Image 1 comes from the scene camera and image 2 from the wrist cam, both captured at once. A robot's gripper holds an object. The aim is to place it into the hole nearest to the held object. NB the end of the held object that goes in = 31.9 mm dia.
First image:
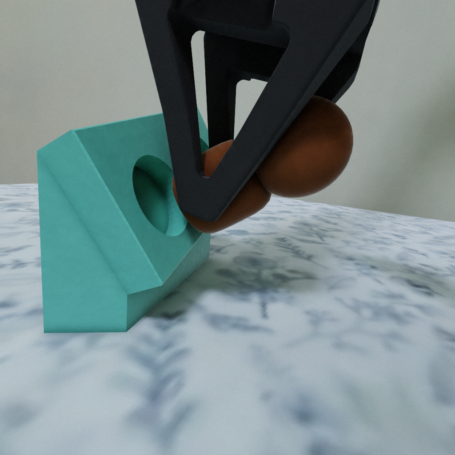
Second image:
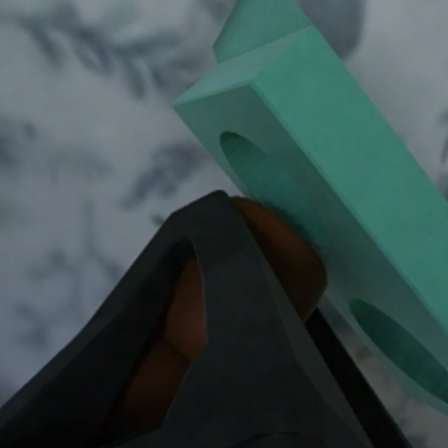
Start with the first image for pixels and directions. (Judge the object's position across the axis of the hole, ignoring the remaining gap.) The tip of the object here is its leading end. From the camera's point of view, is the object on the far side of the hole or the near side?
The far side
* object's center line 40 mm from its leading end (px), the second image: (155,393)

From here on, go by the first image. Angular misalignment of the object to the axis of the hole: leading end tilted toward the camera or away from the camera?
toward
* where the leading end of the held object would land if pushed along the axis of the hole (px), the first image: (186,204)
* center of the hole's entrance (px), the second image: (271,188)
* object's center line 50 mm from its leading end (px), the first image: (303,145)
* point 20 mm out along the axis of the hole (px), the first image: (206,177)
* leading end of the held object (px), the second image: (277,238)
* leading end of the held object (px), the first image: (193,201)
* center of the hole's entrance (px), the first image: (163,195)
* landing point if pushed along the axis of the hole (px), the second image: (288,226)

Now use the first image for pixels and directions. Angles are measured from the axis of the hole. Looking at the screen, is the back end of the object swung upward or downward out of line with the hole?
upward
